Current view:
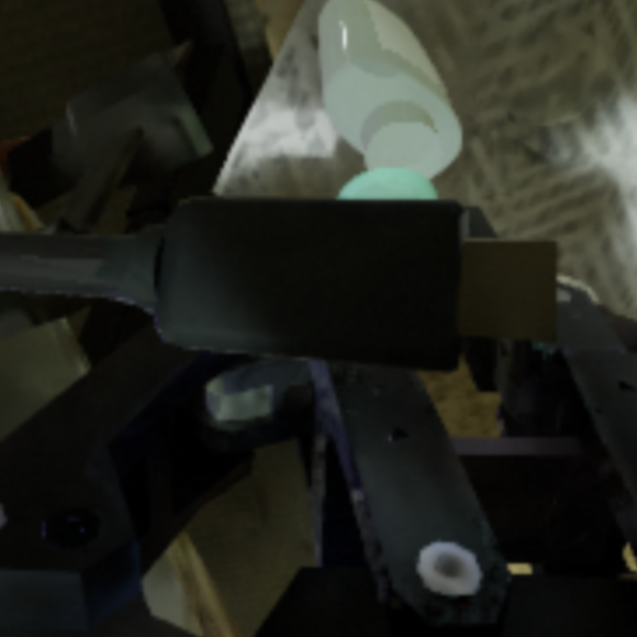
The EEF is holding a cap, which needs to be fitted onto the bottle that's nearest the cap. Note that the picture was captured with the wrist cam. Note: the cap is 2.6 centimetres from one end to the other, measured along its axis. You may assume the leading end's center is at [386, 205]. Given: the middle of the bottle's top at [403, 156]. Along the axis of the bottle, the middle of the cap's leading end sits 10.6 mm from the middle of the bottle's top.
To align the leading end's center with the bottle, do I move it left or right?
right

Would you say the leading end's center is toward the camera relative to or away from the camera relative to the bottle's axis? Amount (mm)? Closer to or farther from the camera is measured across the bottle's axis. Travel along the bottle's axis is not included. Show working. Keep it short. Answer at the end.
Leading end at [386, 205], bottle at [403, 156]
Gap along the axis ≈ 10.6 mm
Pushed straight on, it lands at [381, 184]
Its miss has a component of 21.5 px away from the camera
Scale that way ≈ 3.9 px/mm
Offset = 21.5 / 3.9 = 5.5 mm
Final answer: away, 5.5 mm

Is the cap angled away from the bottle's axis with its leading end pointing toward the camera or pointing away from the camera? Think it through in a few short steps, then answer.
If it were straight, the cap would be seen about 28° from end-on
It's seen about 44° from end-on
Its tail end leans 44 - 28 = 16° away from the camera, so its leading end points toward the camera
Final answer: toward

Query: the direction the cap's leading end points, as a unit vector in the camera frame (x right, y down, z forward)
[0.00, -0.67, 0.74]

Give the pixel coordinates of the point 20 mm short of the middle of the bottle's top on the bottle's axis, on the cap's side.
[415, 196]

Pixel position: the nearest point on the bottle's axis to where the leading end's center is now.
[409, 176]

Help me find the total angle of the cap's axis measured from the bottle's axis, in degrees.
16 deg
